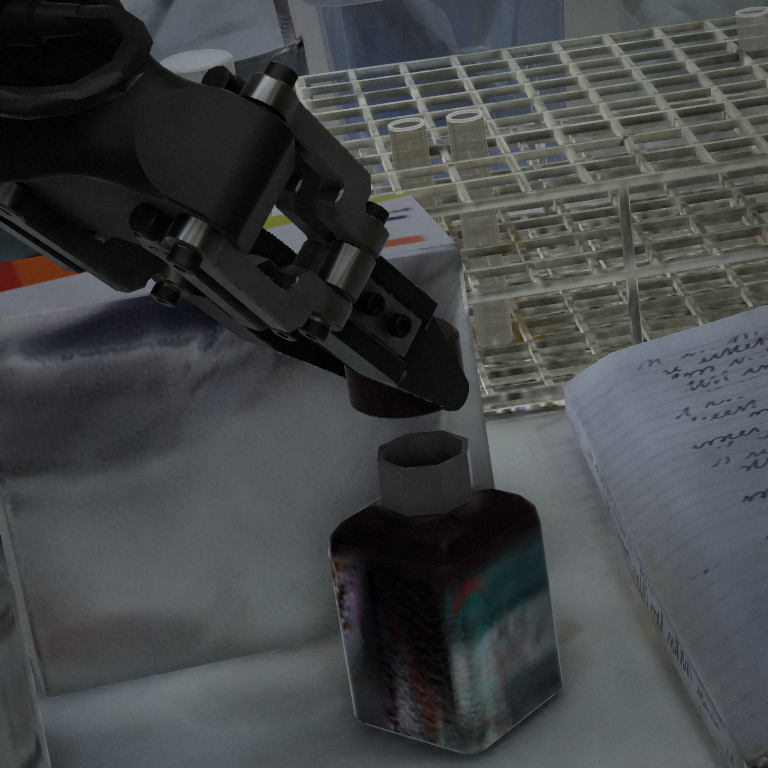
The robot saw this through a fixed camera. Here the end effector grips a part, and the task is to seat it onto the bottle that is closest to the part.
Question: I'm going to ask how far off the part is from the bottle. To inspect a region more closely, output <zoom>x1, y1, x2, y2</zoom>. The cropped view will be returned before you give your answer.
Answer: <zoom>330, 350, 520, 540</zoom>
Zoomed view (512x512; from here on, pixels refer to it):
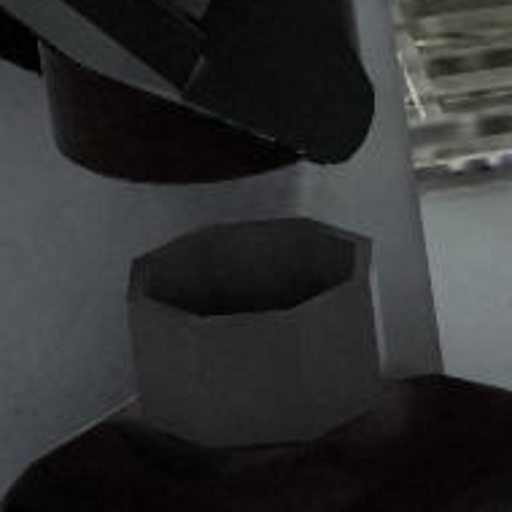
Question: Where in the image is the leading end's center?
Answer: (211, 124)
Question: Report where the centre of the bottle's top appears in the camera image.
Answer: (251, 269)
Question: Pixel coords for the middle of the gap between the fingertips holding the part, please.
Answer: (249, 104)
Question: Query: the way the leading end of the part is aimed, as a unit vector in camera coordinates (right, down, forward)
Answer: [0.12, 0.92, 0.38]
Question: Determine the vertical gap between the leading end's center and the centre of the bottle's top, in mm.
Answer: 11.9
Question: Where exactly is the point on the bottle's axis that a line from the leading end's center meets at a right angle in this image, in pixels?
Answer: (235, 142)
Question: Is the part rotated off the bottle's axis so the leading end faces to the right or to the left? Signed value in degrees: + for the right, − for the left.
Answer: 0
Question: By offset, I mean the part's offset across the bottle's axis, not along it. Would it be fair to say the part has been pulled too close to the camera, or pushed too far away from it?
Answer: pushed
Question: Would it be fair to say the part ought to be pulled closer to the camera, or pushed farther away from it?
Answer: pulled
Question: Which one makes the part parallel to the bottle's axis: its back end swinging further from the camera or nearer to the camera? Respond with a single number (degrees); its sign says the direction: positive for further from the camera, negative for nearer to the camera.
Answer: 0
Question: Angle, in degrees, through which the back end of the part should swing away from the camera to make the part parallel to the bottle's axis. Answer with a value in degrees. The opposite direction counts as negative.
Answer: 0
